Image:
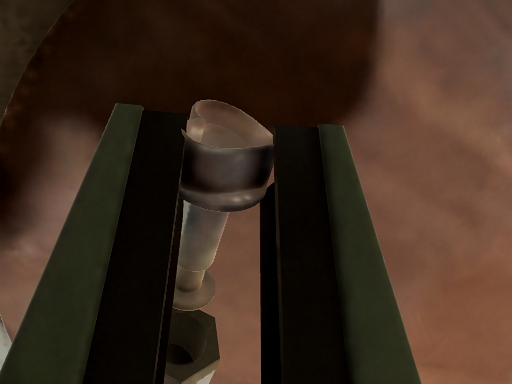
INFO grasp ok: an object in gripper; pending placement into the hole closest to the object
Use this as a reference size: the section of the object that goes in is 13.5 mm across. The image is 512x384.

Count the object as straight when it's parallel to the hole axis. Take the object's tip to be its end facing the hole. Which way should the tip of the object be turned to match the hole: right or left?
Left
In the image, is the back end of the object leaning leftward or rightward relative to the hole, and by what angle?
Leftward, 2°
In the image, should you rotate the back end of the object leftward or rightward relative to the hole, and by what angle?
Rightward, 2°
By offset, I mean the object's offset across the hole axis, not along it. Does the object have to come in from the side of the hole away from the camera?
No
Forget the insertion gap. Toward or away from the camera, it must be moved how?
Away from the camera
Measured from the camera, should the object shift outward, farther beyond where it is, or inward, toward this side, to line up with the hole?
Outward
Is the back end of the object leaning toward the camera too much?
No
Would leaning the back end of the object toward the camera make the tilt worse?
No
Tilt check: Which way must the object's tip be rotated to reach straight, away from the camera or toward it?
The tip must be rotated 6° away from the camera.
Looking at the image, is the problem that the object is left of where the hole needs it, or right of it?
It's left of it.
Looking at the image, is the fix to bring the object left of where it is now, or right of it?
The fix is to bring it right.
